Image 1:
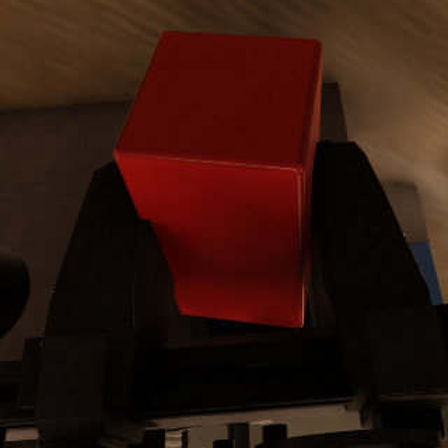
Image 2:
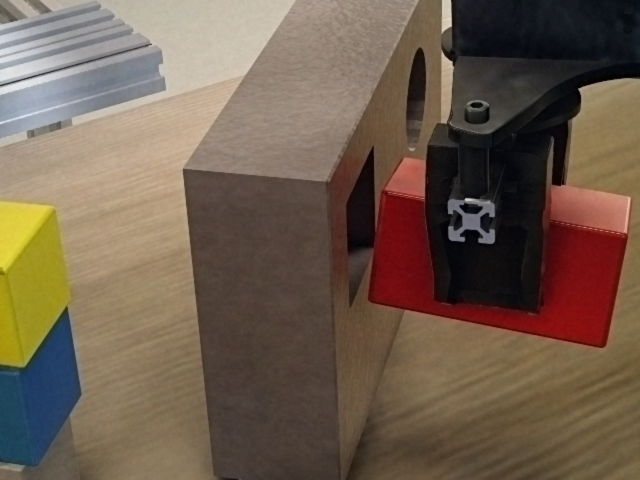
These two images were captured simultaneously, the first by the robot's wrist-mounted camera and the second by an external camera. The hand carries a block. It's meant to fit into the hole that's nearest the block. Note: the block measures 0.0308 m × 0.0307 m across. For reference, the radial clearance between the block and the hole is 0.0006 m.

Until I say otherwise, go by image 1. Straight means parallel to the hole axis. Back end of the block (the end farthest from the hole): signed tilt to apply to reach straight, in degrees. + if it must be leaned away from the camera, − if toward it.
-5°
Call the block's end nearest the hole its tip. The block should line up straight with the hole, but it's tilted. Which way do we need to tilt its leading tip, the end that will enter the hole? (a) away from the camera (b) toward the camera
a
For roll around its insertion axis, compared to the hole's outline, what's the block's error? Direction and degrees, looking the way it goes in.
Clockwise 12°
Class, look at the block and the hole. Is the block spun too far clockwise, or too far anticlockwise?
clockwise
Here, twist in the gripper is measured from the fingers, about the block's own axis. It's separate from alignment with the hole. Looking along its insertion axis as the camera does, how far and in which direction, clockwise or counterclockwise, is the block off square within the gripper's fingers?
It's 12° clockwise off square in the fingers.
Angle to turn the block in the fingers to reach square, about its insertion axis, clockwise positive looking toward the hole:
-12°
